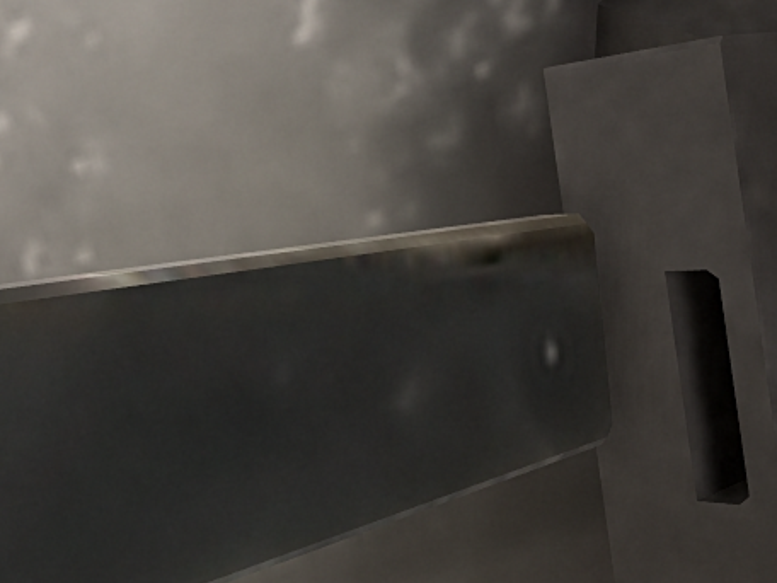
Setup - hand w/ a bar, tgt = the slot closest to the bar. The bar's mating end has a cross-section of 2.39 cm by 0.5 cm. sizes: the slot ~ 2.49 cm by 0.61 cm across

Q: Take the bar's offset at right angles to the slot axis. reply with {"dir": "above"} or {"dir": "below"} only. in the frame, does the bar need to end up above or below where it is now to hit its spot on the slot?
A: {"dir": "below"}

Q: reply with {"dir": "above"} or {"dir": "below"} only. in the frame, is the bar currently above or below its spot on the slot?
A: {"dir": "above"}

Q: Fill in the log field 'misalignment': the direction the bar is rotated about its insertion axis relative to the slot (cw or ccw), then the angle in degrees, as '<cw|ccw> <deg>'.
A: cw 2

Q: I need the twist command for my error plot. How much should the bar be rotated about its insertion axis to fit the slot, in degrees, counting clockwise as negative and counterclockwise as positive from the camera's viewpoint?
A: 2°

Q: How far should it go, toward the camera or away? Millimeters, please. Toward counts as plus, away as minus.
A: +0.8 mm

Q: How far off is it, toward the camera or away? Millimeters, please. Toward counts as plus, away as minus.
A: -0.8 mm
